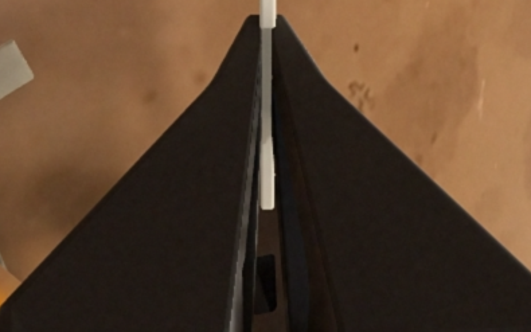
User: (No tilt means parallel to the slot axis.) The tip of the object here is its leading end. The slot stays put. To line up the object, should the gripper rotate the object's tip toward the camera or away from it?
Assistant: Rotate the tip 8.5° toward the camera.

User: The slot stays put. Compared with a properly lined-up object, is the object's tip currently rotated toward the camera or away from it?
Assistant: The tip is rotated 8.5° away from the camera.

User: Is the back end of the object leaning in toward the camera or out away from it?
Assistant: toward

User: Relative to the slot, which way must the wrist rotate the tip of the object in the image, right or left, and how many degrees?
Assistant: Right, 12.5 degrees

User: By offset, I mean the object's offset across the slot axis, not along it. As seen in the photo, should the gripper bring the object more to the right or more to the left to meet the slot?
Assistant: It should bring it more to the left.

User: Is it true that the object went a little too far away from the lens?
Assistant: Yes

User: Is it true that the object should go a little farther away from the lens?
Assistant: No
